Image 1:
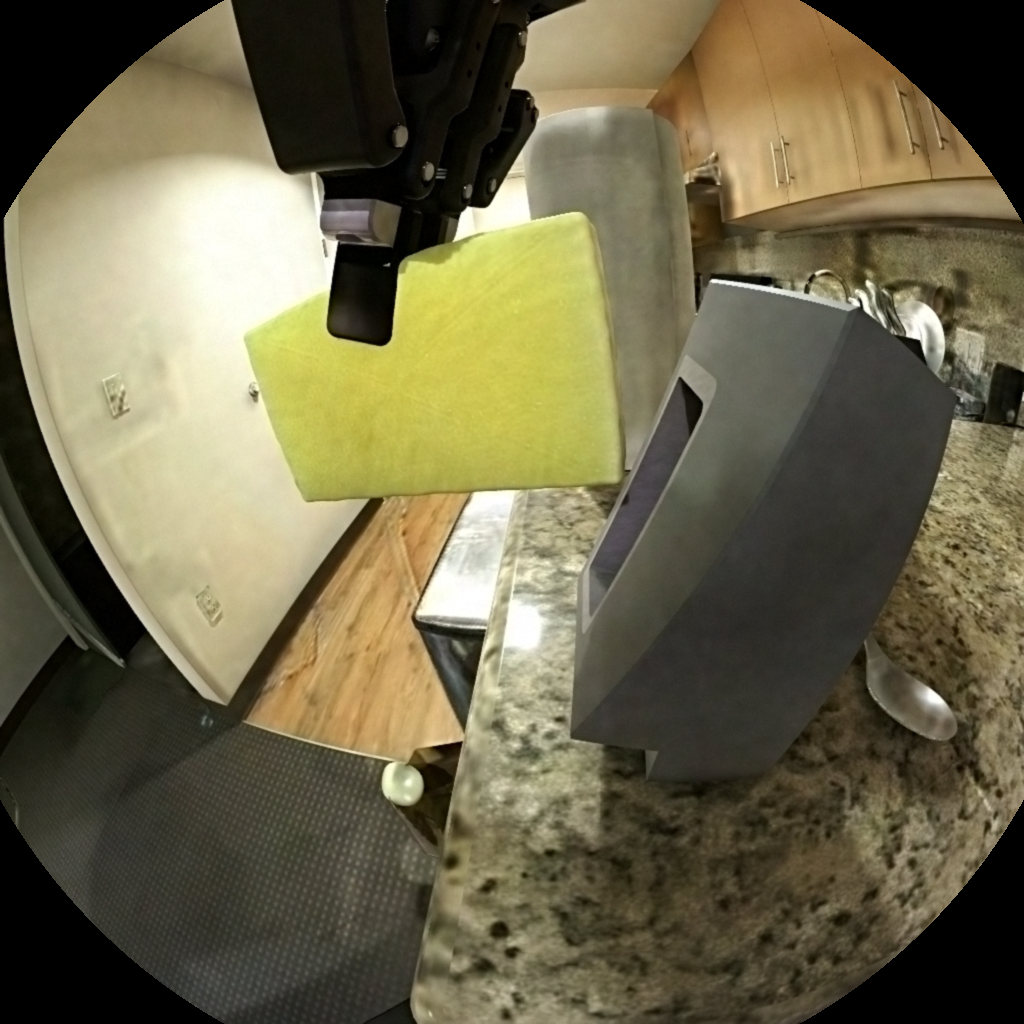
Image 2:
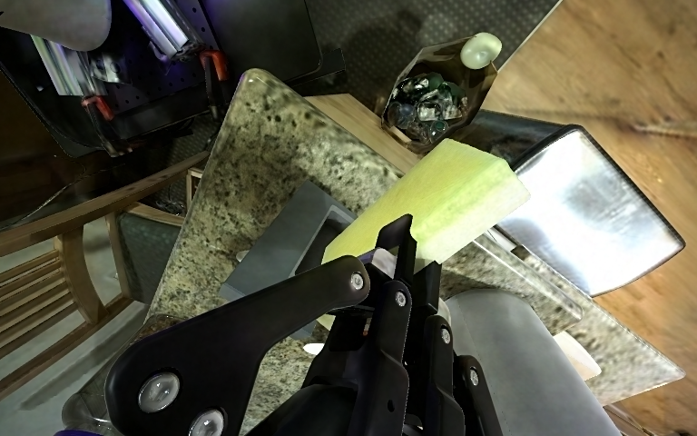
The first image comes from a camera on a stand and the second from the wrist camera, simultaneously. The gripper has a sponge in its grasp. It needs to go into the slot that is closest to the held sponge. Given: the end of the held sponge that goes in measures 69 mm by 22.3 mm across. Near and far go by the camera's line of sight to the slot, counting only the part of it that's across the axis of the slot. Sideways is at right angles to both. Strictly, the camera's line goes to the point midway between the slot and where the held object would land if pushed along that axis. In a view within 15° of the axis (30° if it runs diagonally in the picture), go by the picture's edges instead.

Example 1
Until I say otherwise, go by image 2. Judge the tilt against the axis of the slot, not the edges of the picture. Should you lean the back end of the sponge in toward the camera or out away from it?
toward

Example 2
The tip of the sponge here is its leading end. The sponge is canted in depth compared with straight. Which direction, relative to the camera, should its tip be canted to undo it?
Away from the camera

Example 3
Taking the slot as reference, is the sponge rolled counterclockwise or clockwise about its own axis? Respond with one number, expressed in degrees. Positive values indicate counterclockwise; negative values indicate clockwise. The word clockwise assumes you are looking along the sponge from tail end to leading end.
0

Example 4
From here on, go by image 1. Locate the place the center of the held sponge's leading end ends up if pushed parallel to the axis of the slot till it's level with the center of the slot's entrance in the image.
(684, 374)

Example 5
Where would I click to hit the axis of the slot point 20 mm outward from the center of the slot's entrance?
(567, 484)

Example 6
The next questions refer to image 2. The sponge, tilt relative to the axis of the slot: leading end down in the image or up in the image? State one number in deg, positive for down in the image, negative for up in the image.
5

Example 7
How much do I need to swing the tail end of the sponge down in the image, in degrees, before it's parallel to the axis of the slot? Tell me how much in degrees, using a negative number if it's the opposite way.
5

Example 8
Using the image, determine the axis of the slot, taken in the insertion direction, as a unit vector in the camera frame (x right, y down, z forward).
[-0.51, 0.46, 0.73]

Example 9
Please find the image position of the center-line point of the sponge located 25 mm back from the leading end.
(355, 263)

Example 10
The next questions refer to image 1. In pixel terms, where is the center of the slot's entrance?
(635, 505)

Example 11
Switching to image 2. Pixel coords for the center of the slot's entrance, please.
(327, 246)

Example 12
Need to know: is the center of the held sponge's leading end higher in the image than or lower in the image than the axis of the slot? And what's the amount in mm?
23.6 mm lower

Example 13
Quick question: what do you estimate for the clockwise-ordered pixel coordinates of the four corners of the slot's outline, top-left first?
(331, 209), (353, 225), (321, 293), (292, 274)

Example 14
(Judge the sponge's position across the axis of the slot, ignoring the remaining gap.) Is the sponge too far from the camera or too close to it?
Too close to the camera, by 29.9 mm.

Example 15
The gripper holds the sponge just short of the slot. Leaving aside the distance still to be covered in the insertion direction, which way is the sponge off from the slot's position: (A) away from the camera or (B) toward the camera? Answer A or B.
B

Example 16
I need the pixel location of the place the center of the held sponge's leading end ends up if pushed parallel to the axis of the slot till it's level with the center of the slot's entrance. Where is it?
(317, 292)

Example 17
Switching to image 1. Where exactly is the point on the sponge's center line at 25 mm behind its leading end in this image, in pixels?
(520, 359)

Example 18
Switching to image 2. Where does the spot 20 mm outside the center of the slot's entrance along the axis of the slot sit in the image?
(338, 236)

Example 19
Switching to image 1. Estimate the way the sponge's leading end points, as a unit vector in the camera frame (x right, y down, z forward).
[0.95, -0.03, -0.32]

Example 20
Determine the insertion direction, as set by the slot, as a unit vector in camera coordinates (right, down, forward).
[0.96, 0.29, 0.03]

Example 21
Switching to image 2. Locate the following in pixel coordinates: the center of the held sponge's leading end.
(329, 285)

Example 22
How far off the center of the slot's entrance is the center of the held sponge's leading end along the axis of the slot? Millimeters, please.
19.5 mm

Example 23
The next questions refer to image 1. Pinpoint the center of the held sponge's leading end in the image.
(615, 348)
